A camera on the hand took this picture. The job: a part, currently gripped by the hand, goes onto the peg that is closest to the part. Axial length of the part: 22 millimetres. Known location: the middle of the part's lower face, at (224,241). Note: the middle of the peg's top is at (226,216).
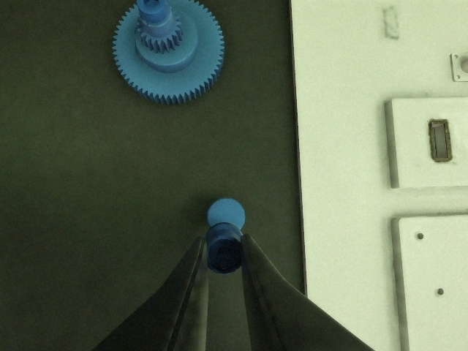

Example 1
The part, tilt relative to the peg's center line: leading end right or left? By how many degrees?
right, 0.4°
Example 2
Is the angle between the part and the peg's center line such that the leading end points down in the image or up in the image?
up
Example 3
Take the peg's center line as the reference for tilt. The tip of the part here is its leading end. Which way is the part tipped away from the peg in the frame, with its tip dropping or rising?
rising
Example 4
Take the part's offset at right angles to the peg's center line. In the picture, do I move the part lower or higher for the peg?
Move it higher in the picture.
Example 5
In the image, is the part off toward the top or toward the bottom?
Bottom
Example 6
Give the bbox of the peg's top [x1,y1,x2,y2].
[206, 197, 245, 236]
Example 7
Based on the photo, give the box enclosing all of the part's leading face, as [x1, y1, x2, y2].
[204, 221, 243, 259]
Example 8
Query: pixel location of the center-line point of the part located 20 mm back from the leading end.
(224,261)
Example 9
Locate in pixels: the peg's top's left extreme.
(206,216)
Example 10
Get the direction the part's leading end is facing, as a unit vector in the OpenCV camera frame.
[-0.03, -0.12, 0.99]
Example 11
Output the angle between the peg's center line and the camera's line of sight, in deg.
1.2°
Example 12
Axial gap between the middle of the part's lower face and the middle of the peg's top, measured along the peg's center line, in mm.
Can't tell exactly when looking along the axis: roughly 6 to 21 mm. A look from the side would settle it.
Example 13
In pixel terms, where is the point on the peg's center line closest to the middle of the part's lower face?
(226,217)
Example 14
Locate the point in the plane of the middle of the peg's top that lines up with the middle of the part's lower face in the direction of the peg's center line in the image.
(223,237)
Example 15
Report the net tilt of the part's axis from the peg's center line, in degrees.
12.9°
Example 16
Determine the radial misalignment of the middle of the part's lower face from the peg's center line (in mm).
9 mm
